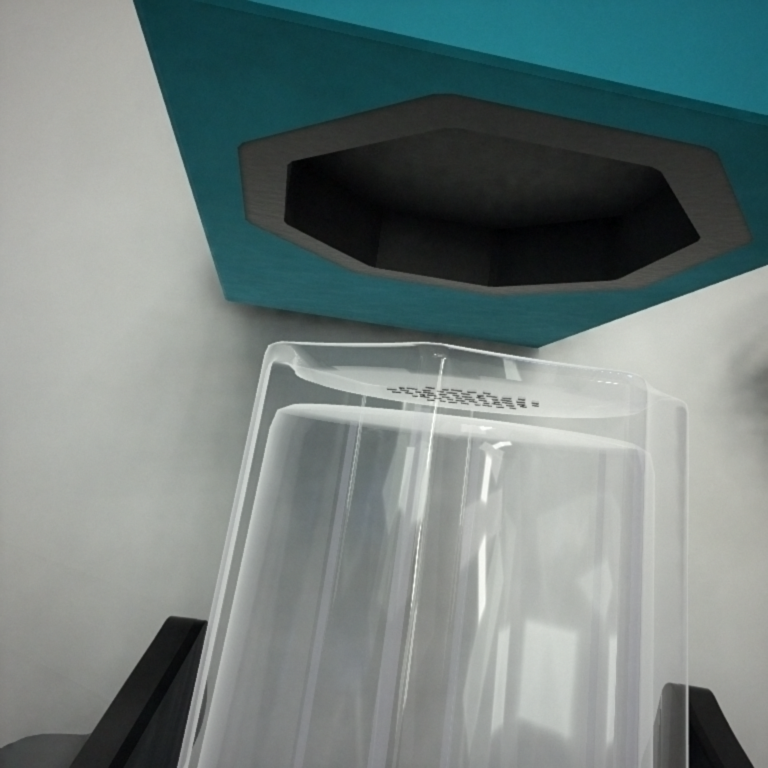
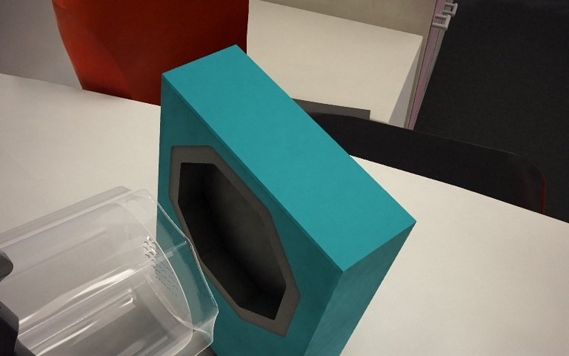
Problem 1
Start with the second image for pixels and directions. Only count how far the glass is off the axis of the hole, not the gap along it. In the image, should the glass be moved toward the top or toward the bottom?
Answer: Bottom

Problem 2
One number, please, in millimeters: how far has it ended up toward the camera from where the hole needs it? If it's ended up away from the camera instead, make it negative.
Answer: +6 mm

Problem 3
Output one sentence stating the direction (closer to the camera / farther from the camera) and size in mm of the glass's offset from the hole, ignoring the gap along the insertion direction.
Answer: The glass is 6 mm closer to the camera.
